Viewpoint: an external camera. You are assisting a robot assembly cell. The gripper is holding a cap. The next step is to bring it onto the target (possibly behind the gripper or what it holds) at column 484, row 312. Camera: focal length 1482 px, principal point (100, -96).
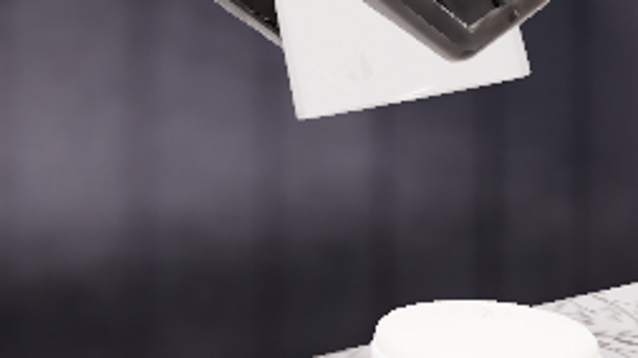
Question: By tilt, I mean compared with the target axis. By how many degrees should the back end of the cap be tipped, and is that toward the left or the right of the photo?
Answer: 13°, toward the right.
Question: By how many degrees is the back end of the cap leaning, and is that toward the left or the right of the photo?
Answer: 13°, toward the left.
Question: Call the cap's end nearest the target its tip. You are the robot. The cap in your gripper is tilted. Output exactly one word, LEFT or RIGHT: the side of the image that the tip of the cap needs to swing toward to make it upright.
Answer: LEFT
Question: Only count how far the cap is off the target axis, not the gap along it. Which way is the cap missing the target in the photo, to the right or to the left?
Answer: It's missing it to the left.
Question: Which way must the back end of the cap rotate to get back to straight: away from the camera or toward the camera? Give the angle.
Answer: Toward the camera, 8°
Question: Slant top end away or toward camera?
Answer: toward
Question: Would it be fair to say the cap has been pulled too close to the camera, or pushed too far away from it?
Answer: pushed
